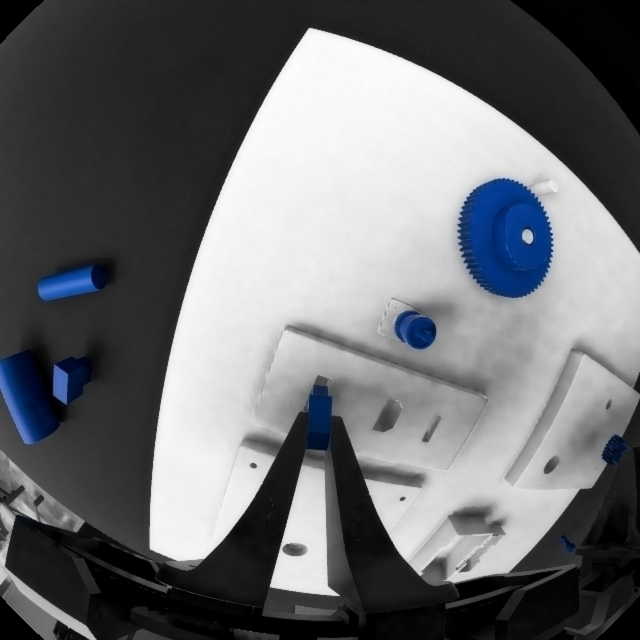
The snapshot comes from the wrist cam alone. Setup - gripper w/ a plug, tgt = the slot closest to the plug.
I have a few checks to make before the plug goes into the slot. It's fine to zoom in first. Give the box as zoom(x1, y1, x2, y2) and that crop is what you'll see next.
zoom(260, 340, 380, 460)
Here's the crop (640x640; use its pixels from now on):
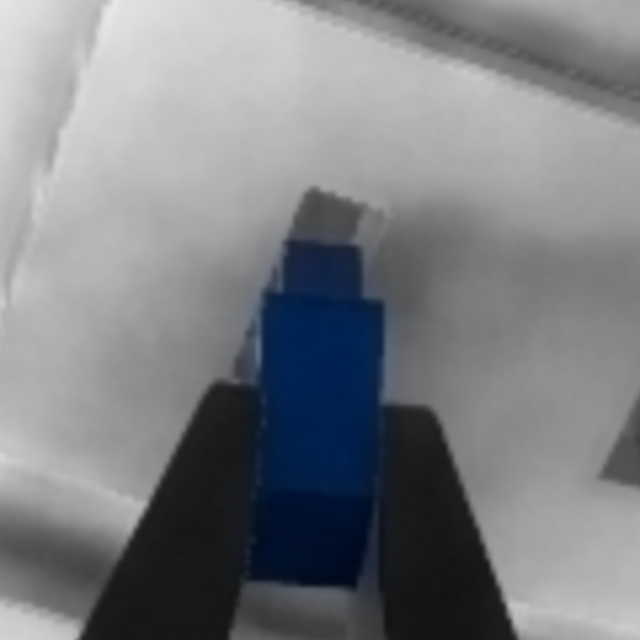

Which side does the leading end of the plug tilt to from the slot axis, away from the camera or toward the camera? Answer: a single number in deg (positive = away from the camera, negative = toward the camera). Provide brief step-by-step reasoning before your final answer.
If it were straight, the plug would be seen about 26° from end-on
It's seen about 36° from end-on
Its back end leans 36 - 26 = 10° away from the camera, so its leading end points toward the camera
Answer: -10

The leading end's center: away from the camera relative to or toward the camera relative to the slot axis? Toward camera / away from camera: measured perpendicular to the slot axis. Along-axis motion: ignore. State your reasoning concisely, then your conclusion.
Leading end at [311, 331], slot at [309, 298]
Gap along the axis ≈ 2.5 mm
Pushed straight in, it lands at [310, 318]
Its miss has a component of 20.5 px away from the camera
Scale that way ≈ 10.29 px/mm
Offset = 20.5 / 10.29 = 2.0 mm
Answer: away

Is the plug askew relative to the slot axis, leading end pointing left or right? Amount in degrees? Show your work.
Leading end at [311, 331]
20 mm back along its center line: [308, 485]
If it were straight, that would be at [325, 449]
The difference has a component of 20.7 px left
At about 13.49 px/mm, that's 20.7 / 13.49 = 1.5 mm
Its back end leans asin(1.5 / 20) = 4° that way, so its leading end points right
Answer: 4° right

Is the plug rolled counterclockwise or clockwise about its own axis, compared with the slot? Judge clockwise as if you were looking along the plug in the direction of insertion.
counterclockwise

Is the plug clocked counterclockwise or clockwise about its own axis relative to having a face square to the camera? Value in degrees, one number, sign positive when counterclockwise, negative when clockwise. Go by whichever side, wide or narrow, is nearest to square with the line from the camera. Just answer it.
-5

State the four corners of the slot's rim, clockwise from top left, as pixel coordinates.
[308, 186], [391, 214], [309, 403], [229, 378]

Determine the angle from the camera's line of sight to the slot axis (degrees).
25

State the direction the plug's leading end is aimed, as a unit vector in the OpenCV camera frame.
[0.01, -0.34, 0.94]

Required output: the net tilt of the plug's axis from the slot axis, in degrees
10
